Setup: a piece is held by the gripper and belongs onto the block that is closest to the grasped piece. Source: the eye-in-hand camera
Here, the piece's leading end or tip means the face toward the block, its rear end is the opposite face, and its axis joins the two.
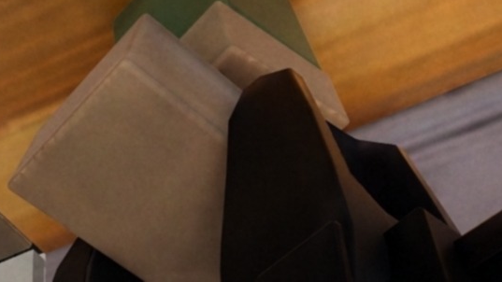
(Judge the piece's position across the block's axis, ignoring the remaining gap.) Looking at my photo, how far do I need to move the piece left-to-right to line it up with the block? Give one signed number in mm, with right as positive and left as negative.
+2.2 mm

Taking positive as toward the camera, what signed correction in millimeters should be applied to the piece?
-2.0 mm

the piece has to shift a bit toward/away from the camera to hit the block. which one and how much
away, 2.0 mm

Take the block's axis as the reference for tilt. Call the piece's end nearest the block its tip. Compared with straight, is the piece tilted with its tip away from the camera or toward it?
It's tilted with its tip away from the camera.

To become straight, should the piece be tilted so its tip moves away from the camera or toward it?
It should be tilted so its tip moves toward the camera.

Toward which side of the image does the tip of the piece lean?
Right
